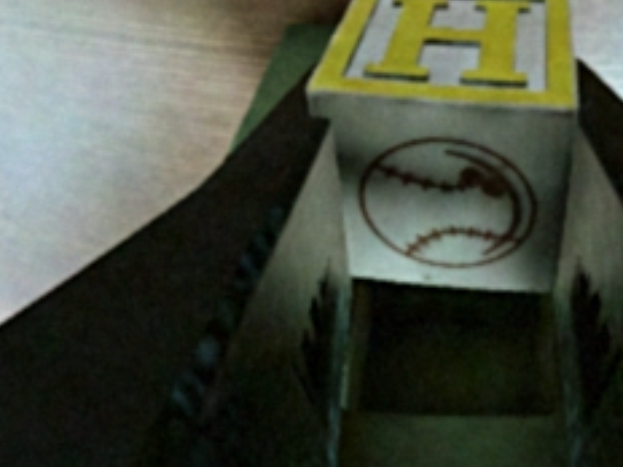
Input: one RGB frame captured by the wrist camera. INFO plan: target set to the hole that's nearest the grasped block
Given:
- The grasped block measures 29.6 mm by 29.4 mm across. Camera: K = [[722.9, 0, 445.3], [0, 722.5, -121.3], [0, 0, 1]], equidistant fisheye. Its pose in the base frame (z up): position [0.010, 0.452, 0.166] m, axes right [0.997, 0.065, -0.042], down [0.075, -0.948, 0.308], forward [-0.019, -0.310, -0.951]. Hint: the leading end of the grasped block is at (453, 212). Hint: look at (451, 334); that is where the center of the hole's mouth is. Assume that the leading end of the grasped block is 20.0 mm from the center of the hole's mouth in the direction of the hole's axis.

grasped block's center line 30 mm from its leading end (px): (453, 34)
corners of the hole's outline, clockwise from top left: (363, 260), (545, 264), (557, 415), (337, 408)
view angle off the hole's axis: 35.9 degrees
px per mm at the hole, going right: 6.6
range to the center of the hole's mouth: 11.7 cm
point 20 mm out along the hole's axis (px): (452, 251)
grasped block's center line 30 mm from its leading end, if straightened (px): (454, 36)
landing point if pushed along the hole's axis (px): (452, 297)

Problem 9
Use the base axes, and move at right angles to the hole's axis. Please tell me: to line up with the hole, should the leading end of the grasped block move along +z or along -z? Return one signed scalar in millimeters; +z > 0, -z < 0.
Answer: +7.8

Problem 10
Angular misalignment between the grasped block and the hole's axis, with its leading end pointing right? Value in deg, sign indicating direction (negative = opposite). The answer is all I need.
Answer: +0.2

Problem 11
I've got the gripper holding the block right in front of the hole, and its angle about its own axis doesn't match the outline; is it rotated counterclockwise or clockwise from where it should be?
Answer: It's rotated 4.7° clockwise from where it should be.

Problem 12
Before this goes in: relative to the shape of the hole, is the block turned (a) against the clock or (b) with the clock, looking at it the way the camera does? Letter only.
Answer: b

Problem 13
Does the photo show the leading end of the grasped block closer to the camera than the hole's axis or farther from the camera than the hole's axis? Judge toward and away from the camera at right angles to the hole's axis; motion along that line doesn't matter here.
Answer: farther

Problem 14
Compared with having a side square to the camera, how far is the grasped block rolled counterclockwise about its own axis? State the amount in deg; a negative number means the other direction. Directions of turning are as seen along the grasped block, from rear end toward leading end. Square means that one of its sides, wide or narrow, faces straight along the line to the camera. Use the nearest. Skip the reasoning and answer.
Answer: -6.4

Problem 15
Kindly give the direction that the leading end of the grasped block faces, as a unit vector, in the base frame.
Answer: [0.07, -1.00, 0.01]

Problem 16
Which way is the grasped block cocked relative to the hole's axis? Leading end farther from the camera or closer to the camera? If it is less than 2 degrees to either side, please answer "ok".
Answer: ok

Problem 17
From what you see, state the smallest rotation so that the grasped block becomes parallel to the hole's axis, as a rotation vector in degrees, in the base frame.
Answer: [1, 0, 0]

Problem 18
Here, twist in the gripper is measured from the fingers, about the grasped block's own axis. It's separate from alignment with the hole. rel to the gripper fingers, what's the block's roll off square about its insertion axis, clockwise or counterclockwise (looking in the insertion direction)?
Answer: clockwise

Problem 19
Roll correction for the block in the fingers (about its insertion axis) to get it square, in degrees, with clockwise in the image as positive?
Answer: -8.0°
